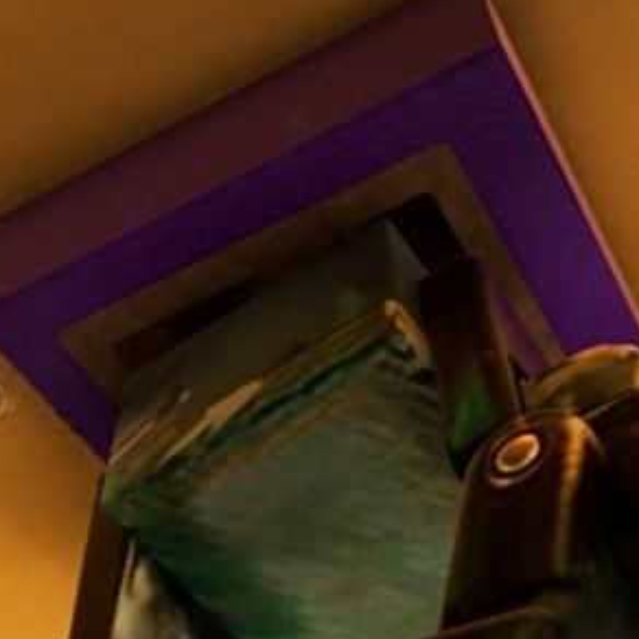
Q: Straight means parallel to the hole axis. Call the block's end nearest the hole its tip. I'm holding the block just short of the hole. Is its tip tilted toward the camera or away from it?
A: Away from the camera.

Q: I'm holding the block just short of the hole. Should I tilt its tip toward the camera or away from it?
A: Toward the camera.

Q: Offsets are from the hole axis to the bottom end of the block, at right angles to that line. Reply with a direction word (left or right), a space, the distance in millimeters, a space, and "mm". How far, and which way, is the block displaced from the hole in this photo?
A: left 1 mm

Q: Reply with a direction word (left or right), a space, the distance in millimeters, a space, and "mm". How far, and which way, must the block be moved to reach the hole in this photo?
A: right 1 mm

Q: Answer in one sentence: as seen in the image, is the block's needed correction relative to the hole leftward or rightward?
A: Its needed correction is rightward.

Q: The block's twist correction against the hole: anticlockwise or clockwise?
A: The twist correction is clockwise.

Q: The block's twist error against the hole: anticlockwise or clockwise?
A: The twist error is anticlockwise.

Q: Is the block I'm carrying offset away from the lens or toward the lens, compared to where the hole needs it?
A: It's offset toward the lens.

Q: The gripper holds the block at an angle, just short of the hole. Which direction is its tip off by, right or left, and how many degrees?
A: Right, 2 degrees
